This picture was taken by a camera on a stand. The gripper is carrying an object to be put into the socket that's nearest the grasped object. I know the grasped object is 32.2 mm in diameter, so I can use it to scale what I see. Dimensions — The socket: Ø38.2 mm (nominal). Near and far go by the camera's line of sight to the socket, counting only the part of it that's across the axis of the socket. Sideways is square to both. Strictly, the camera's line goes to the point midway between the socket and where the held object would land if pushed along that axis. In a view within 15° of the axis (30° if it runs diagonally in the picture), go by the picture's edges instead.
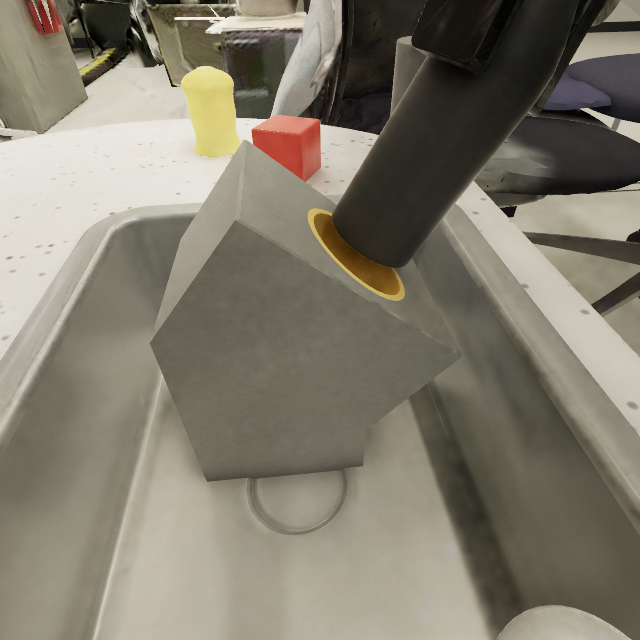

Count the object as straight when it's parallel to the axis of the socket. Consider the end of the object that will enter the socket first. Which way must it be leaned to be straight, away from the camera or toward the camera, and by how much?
Toward the camera, 8°
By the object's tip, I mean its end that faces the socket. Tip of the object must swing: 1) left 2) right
1
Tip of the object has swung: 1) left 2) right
2
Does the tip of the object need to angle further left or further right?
Further left
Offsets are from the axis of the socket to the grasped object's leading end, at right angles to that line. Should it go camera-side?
Yes.
